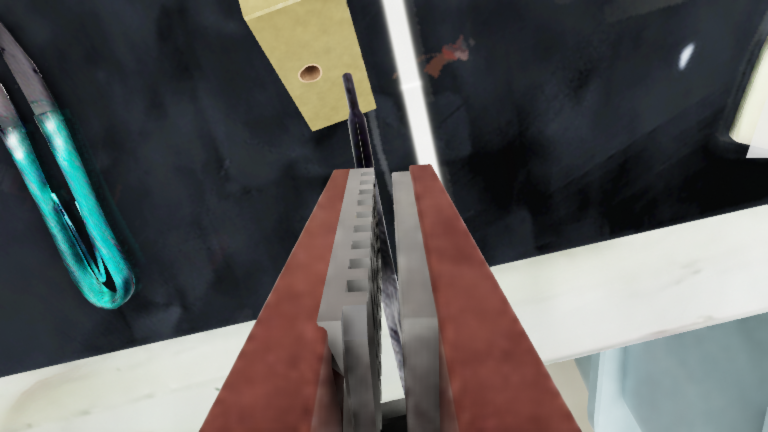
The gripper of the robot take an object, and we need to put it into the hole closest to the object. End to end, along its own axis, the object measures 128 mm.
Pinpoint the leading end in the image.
x=346, y=75
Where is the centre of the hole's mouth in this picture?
x=310, y=73
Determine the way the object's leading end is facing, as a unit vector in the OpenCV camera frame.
[-0.22, -0.95, 0.22]
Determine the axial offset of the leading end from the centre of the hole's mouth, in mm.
13.6 mm
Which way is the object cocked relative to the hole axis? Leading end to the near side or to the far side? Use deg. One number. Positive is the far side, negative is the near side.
-6
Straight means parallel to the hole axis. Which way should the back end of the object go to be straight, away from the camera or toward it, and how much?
Toward the camera, 6 degrees.
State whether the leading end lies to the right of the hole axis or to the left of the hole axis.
Right
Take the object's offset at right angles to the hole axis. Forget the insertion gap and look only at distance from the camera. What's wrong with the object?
Too close to the camera.
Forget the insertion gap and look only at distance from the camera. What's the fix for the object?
Move it away from the camera.
